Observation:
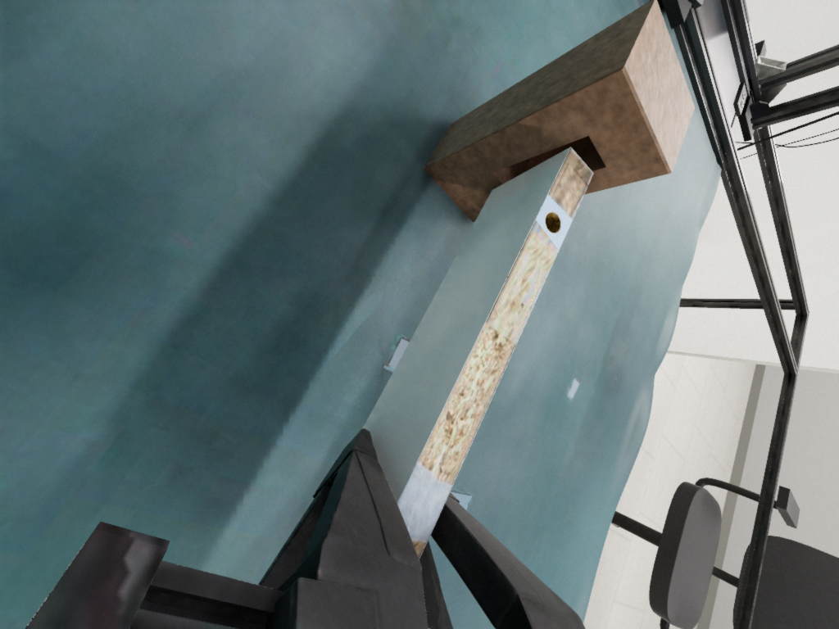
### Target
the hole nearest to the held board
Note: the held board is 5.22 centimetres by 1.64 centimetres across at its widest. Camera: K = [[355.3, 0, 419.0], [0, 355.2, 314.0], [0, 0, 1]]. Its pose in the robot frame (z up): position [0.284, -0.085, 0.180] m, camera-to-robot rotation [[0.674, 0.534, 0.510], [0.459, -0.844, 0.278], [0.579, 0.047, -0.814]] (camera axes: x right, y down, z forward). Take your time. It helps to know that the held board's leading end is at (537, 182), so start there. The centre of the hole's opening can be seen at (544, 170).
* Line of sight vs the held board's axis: 49°
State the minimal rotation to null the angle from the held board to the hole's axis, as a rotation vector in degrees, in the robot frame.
[-1, 0, 0]
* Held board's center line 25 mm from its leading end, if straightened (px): (517, 221)
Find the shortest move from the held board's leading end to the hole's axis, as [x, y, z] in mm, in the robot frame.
[-0.9, 0.0, 1.7]
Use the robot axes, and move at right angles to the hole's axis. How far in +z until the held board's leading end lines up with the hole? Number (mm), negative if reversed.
1.7
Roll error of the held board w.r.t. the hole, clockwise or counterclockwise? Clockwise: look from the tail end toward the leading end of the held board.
Counterclockwise
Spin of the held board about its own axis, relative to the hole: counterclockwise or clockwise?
Counterclockwise
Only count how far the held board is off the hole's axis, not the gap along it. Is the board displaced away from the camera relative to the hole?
Yes
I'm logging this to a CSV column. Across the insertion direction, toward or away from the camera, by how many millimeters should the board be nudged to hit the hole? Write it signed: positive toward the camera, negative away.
1.9
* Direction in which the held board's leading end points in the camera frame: [0.46, -0.85, 0.26]
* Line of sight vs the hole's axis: 46°
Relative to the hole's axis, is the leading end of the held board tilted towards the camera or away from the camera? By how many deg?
1° towards
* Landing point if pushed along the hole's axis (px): (542, 172)
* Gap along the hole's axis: 6.9 mm
